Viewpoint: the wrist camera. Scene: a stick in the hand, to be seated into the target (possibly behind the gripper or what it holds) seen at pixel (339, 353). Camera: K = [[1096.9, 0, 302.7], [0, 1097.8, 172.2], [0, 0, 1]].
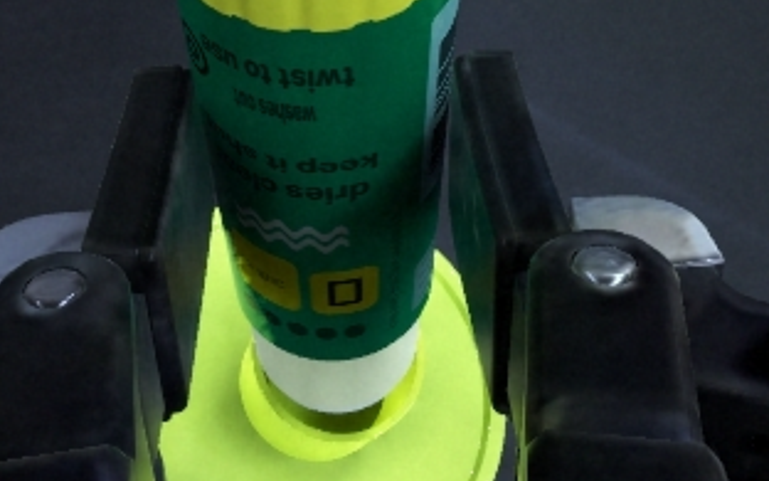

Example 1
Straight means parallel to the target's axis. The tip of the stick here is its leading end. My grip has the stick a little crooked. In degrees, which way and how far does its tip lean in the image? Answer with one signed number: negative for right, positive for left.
-10°
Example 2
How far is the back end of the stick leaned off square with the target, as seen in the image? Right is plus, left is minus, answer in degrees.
-10°
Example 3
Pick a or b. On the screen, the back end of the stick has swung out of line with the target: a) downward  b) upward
b
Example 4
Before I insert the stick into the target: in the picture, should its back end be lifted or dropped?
Dropped
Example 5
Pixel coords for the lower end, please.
[336, 345]
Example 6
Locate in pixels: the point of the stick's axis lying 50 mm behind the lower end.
[327, 174]
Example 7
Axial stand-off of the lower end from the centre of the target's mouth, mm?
6.3 mm
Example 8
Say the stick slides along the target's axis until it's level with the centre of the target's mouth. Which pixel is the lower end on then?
[330, 353]
